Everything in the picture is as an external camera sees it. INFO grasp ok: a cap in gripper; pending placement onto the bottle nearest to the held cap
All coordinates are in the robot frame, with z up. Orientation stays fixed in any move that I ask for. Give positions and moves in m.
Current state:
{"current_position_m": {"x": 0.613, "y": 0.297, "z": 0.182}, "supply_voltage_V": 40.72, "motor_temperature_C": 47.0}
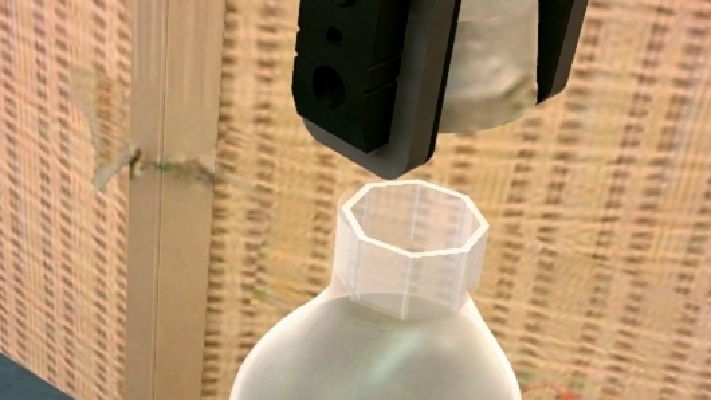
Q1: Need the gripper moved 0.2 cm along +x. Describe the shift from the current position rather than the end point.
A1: {"x": 0.002, "y": 0.000, "z": 0.000}
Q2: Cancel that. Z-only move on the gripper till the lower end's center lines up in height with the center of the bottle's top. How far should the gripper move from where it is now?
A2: {"x": 0.000, "y": 0.000, "z": -0.025}
